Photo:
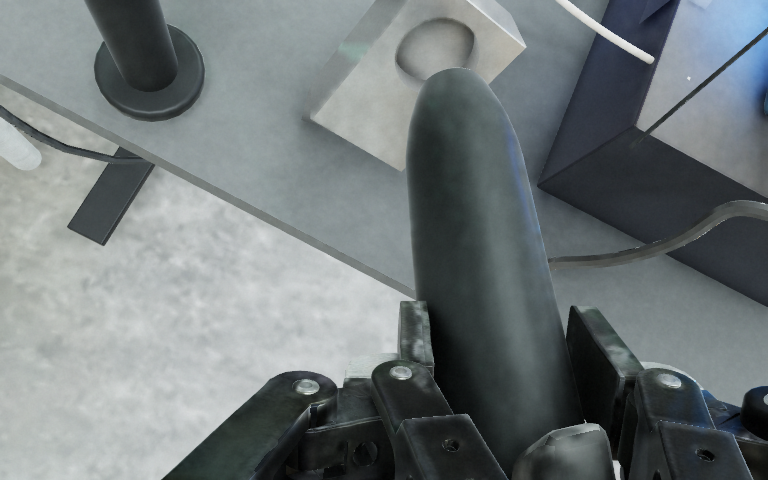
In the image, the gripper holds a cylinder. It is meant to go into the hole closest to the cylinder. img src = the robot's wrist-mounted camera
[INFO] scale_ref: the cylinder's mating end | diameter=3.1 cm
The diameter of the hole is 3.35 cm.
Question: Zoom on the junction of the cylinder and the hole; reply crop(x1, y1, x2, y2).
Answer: crop(200, 0, 670, 470)
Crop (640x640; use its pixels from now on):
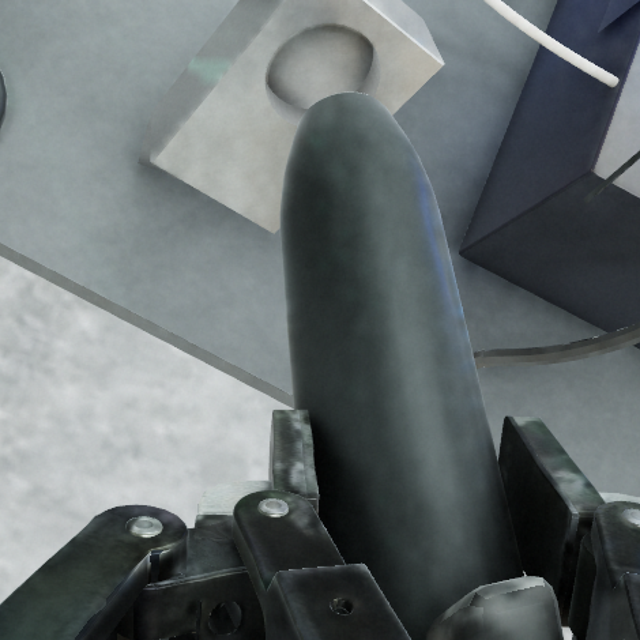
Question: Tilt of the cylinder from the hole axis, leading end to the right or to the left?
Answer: right
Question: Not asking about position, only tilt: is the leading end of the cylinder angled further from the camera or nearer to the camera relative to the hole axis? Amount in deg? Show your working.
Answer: Leading end at [343, 125]
50 mm back along its center line: [366, 274]
If it were straight, that would be at [377, 247]
The difference has a component of 24.8 px further from the camera
At about 3.17 px/mm, that's 24.8 / 3.17 = 7.8 mm
Its tail end leans asin(7.8 / 50) = 9° that way, so its leading end points nearer to the camera
=> 9° nearer
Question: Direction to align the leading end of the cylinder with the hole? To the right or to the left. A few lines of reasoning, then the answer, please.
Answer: Leading end at [343, 125], hole at [322, 79]
Gap along the axis ≈ 25.5 mm
Pushed straight in, it lands at [329, 76]
Its miss has a component of 6.9 px to the right
Scale that way ≈ 3.52 px/mm
Offset = 6.9 / 3.52 = 2.0 mm
=> left
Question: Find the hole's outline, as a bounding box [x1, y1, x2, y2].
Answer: [264, 23, 380, 129]
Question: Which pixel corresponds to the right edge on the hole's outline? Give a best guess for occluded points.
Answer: [379, 60]
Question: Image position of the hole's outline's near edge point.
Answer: [308, 26]
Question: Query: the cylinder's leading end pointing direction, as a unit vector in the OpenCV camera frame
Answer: [-0.05, -0.83, 0.56]
